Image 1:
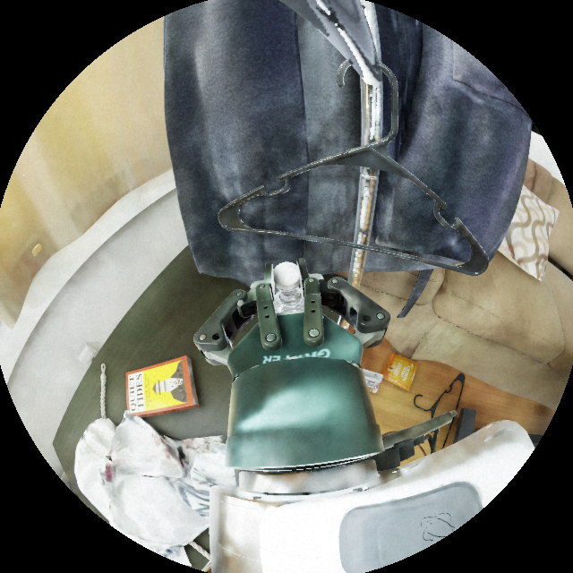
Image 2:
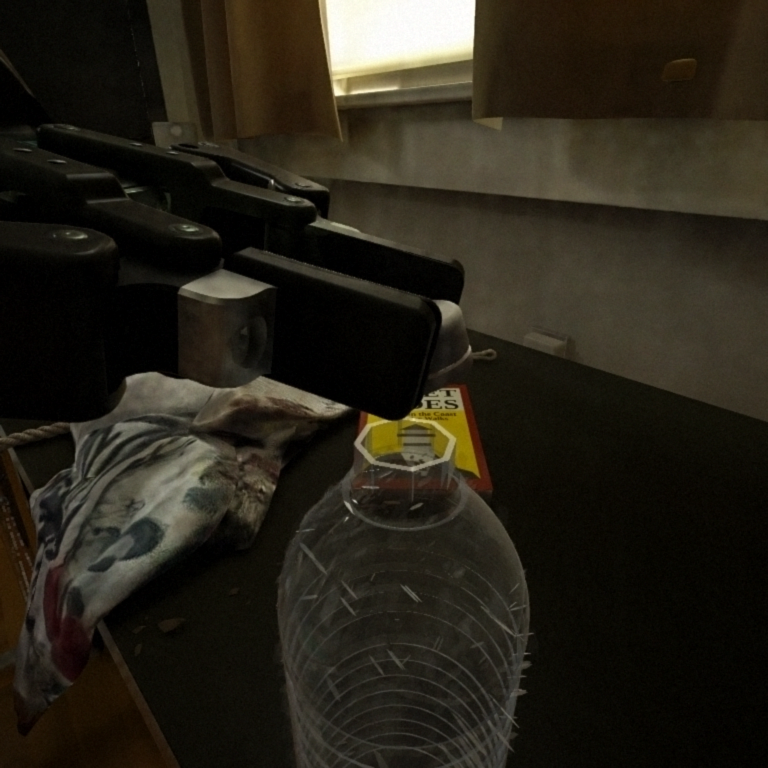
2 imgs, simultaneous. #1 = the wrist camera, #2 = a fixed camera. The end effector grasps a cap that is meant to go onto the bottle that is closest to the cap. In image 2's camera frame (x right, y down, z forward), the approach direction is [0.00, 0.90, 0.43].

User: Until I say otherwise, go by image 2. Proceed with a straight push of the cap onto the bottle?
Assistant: Not yet. Swing the cap's back end 14 degrees to the right and 4 degrees toward the viewer, pivoting on its leading end. Then slide it straight on.
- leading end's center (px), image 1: [287, 279]
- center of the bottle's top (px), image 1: [289, 289]
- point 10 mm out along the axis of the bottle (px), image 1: [288, 283]
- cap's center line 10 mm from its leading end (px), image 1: [286, 274]
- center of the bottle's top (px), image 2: [405, 441]
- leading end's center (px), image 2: [406, 373]
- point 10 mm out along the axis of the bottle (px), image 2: [406, 401]
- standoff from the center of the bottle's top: 17 mm
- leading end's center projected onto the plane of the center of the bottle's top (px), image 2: [404, 440]
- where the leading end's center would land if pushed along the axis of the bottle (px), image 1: [288, 289]
